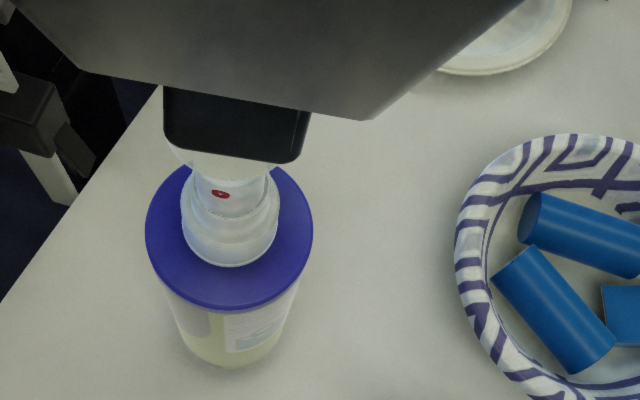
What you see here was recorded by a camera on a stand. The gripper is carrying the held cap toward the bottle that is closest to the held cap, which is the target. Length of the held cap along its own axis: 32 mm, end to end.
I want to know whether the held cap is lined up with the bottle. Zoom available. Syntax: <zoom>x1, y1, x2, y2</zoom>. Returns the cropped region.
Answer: <zoom>40, 0, 360, 320</zoom>
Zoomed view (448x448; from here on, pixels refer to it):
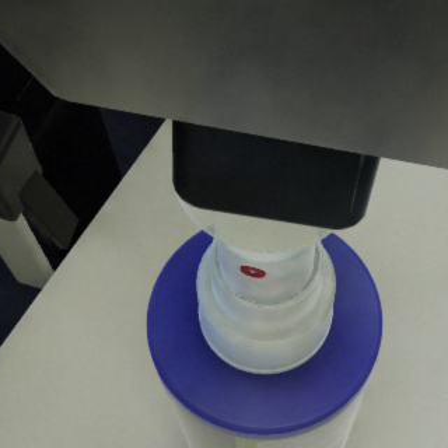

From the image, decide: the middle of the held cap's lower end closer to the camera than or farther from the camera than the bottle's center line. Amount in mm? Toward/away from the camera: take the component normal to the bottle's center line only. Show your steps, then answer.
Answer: Lower end at [264, 179], bottle at [265, 214]
Gap along the axis ≈ 24.7 mm
Pushed straight on, it lands at [264, 249]
Its miss has a component of 34.9 px closer to the camera
Scale that way ≈ 5.57 px/mm
Offset = 34.9 / 5.57 = 6.3 mm
Final answer: closer, 6.3 mm

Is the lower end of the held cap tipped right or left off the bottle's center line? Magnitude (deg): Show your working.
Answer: Lower end at [264, 179]
10 mm back along its center line: [272, 132]
If it were straight, that would be at [264, 143]
The difference has a component of 8.5 px right
At about 7.83 px/mm, that's 8.5 / 7.83 = 1.1 mm
Its upper end leans asin(1.1 / 10) = 6° that way, so its lower end points left
Final answer: left, 6 degrees

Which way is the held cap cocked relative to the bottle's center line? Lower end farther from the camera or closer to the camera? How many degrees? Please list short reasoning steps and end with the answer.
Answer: If it were straight, the held cap would be seen about 27° from end-on
It's seen about 38° from end-on
Its upper end leans 38 - 27 = 11° farther from the camera, so its lower end points closer to the camera
Final answer: closer, 11 degrees

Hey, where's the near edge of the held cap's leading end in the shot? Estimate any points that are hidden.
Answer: [266, 254]

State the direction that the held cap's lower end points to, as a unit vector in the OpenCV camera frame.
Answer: [-0.22, 0.51, 0.83]

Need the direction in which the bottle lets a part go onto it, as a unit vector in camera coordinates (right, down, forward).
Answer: [-0.12, 0.36, 0.92]

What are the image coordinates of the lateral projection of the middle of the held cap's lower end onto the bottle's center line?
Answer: [265, 139]
